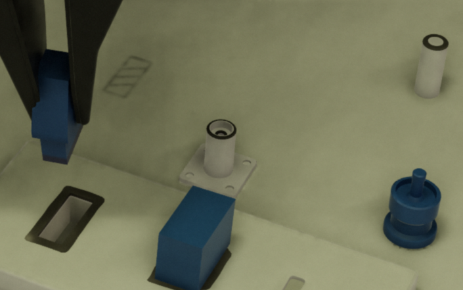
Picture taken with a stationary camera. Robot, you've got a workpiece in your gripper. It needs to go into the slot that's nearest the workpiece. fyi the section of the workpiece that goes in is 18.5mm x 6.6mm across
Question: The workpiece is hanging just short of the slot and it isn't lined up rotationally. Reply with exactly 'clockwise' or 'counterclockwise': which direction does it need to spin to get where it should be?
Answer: clockwise
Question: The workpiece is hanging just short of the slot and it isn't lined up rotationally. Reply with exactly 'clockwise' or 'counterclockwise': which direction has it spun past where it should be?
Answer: counterclockwise
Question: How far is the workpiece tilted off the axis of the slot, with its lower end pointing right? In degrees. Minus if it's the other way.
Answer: +4.8
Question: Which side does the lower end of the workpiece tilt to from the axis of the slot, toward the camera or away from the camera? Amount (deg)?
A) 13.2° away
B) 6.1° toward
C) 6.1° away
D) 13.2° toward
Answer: C
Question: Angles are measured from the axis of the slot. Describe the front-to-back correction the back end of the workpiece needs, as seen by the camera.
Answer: Leaning away from the camera
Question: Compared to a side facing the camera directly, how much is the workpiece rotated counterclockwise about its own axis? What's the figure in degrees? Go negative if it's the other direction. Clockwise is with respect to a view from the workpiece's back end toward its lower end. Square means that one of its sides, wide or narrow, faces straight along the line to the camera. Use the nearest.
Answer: -22.4
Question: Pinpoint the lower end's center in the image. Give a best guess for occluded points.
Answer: x=65, y=136
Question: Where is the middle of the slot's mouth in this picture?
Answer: x=65, y=218
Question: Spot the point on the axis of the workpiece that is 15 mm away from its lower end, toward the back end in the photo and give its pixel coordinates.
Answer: x=60, y=95
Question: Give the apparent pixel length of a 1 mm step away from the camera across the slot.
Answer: 2.5
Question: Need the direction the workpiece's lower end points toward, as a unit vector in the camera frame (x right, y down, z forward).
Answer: [0.05, 0.66, 0.75]
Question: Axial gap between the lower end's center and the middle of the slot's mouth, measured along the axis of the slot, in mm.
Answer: 29 mm
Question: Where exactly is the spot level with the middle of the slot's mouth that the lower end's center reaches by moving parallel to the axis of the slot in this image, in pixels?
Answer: x=65, y=219
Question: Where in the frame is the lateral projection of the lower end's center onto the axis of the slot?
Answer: x=65, y=136
